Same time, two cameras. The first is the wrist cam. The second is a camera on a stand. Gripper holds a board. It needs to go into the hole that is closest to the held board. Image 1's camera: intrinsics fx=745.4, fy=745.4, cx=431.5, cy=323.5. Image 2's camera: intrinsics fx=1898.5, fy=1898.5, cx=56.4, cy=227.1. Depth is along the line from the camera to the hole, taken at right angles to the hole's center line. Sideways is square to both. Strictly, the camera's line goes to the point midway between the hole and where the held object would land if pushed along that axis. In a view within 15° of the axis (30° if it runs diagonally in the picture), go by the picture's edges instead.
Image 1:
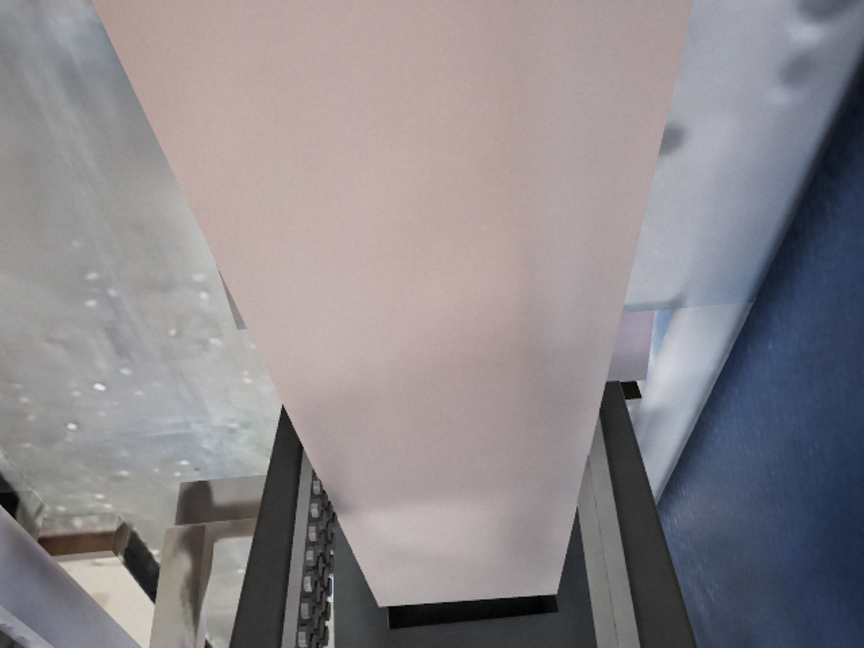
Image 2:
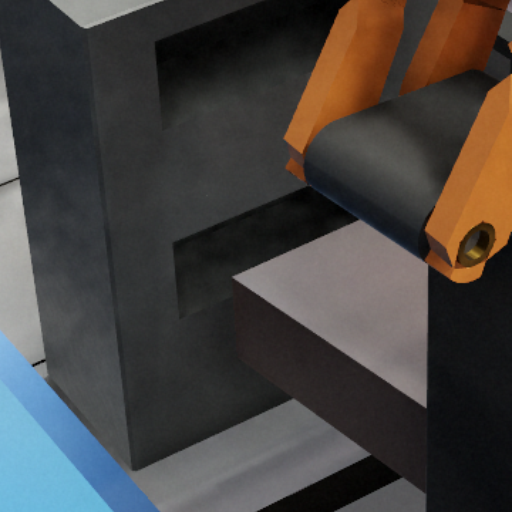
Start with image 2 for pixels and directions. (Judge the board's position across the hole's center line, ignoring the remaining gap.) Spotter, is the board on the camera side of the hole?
No

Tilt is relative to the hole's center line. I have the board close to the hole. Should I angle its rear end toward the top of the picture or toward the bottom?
Bottom

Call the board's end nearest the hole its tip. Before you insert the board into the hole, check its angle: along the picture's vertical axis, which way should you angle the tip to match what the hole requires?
Up

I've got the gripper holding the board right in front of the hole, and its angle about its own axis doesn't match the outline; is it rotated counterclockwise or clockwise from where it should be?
It's rotated 3° clockwise from where it should be.

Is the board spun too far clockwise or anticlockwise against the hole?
clockwise

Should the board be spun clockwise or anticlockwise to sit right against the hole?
anticlockwise

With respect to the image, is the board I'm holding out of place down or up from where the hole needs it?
up

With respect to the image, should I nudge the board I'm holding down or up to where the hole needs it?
down

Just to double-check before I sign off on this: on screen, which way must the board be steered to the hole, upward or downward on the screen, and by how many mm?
Downward, 1.5 mm
